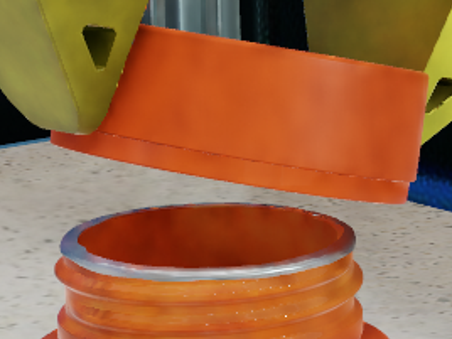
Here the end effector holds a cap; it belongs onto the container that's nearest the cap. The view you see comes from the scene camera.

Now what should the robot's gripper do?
Tilt the cap's top 11.3 degrees to the left and 9.4 degrees toward the viewer, pivoting on its lower end. Move the cap 2.9 mm to the left. Then push it straight on.
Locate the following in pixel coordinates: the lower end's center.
[227, 172]
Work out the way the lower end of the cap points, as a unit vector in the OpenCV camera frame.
[-0.17, 0.99, 0.00]
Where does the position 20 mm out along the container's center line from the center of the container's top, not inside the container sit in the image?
[203, 93]
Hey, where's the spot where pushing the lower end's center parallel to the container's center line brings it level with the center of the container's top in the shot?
[228, 235]
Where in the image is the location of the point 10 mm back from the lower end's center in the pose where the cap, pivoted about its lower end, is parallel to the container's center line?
[225, 101]
